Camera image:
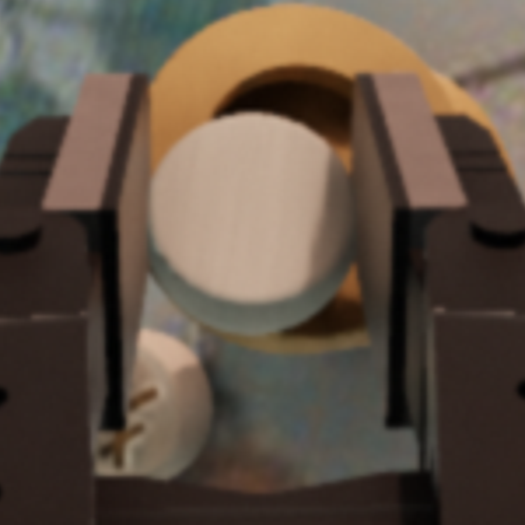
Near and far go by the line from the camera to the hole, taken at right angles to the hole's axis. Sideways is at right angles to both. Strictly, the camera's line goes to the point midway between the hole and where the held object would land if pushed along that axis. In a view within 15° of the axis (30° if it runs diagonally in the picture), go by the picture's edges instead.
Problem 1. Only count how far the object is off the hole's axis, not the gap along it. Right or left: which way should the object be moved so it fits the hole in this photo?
right
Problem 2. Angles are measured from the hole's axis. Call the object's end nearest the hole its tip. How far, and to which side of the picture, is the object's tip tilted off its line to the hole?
11° to the right
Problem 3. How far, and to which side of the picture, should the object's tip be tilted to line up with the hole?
11° to the left
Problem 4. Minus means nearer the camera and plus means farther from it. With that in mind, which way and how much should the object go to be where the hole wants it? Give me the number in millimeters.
+13 mm
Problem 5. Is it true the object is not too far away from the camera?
Yes
